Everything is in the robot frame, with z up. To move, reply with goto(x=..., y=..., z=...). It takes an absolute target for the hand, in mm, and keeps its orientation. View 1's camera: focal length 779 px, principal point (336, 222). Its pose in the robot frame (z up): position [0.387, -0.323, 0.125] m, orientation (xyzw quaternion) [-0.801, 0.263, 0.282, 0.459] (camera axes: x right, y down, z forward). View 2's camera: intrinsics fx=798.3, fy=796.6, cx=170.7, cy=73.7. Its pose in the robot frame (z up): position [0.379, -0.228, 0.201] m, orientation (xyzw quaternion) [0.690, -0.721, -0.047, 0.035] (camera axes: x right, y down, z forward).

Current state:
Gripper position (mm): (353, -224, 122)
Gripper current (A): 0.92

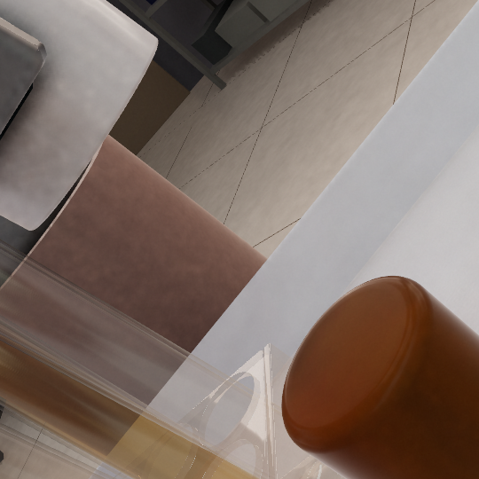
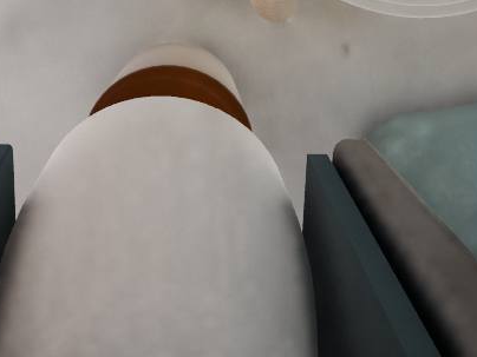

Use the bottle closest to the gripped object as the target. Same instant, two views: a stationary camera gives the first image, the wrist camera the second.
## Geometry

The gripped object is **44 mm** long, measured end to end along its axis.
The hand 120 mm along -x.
goto(x=233, y=-224, z=122)

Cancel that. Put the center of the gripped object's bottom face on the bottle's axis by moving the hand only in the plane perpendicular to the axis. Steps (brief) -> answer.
Now at (353, -224, 122)
Move by (-4, 0, 0)
x: 353 - 4 = 349
y: -224 + 0 = -224
z: 122 + 0 = 122
Answer: goto(x=349, y=-224, z=122)
